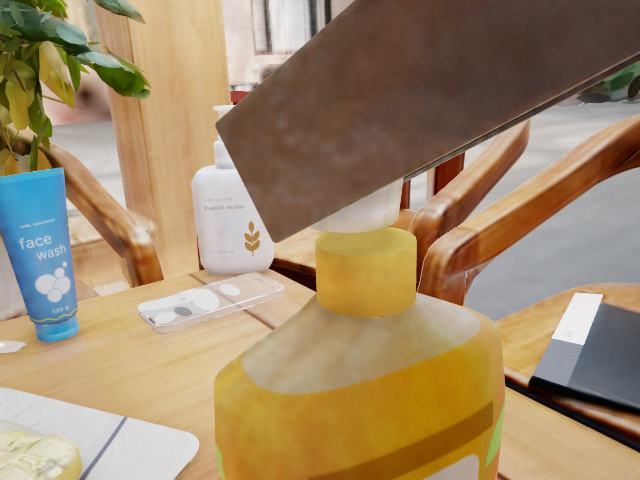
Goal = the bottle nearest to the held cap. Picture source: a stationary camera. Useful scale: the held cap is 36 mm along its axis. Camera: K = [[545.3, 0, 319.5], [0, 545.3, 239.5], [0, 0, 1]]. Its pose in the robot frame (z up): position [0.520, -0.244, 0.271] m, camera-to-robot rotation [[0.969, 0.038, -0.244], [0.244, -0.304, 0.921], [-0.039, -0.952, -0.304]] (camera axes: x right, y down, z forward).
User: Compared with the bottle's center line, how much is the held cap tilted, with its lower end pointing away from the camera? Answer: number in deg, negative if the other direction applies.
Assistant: +5

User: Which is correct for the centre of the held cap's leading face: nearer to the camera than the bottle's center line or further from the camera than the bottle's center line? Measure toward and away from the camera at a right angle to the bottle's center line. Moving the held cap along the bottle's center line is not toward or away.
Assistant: further

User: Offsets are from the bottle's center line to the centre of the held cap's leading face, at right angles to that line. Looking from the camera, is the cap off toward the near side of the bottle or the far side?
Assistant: Far side

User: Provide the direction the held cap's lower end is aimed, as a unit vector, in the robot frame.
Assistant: [-0.12, 0.06, -0.99]

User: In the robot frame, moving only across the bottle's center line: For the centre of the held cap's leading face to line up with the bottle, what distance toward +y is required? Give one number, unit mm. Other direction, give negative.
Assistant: -2

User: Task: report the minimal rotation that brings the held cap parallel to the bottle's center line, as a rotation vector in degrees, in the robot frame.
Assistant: [-4, -7, 0]

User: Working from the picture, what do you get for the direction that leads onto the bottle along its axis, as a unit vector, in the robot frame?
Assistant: [0.00, 0.00, -1.00]
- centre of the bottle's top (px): (365, 239)
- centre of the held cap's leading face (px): (336, 209)
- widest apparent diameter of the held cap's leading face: 124 px
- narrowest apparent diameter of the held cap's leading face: 41 px
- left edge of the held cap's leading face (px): (273, 204)
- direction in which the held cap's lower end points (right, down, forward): [-0.06, 0.92, 0.39]
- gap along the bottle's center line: 7 mm
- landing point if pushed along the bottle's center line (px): (336, 236)
